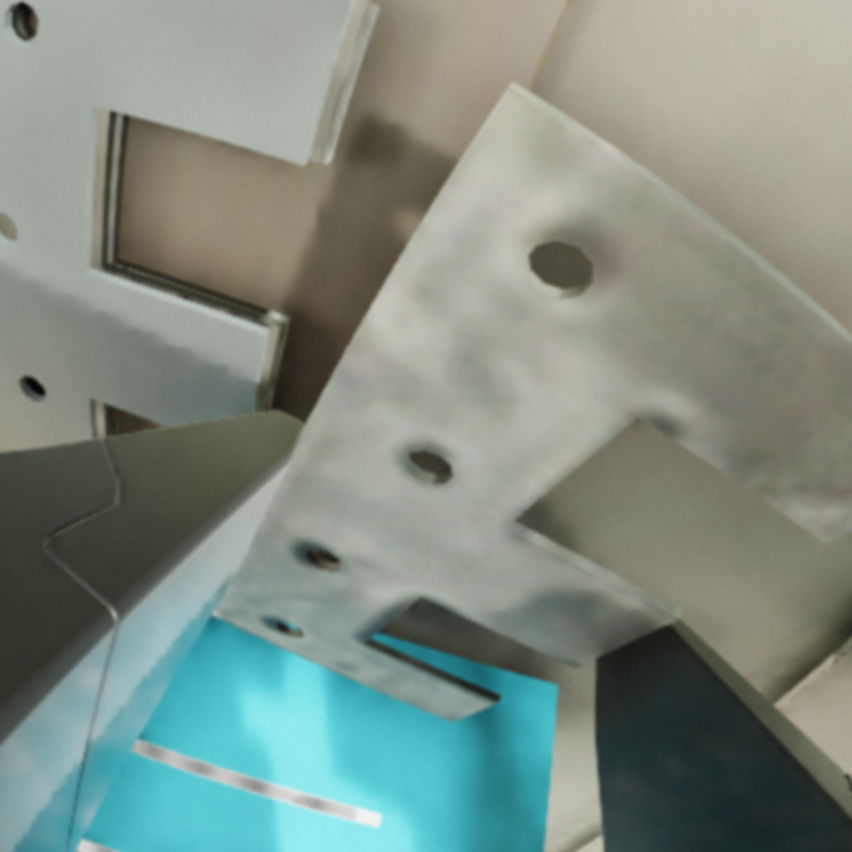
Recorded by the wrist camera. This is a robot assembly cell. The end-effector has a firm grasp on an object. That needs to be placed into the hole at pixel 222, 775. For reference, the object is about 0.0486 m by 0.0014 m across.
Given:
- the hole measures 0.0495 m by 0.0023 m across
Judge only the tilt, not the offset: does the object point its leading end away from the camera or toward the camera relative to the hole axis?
away
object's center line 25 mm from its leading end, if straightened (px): (364, 601)
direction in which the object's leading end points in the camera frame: [-0.49, 0.43, 0.76]

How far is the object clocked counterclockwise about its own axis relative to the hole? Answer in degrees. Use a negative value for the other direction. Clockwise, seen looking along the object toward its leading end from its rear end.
-3

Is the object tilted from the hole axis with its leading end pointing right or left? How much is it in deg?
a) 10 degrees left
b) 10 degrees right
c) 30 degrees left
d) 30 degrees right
a

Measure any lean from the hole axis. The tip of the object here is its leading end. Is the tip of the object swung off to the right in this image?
No.

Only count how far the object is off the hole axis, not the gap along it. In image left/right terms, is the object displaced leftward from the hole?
No
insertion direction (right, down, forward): [-0.35, 0.59, 0.73]
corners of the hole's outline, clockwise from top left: (94, 723), (357, 808), (355, 820), (90, 735)
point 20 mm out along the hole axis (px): (224, 740)
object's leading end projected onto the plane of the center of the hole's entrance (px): (328, 688)

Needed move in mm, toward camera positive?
22.6 mm
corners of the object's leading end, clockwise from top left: (214, 608), (454, 715), (452, 722), (211, 614)
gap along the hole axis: 9.1 mm
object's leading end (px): (336, 669)
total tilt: 12 degrees
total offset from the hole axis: 26.9 mm
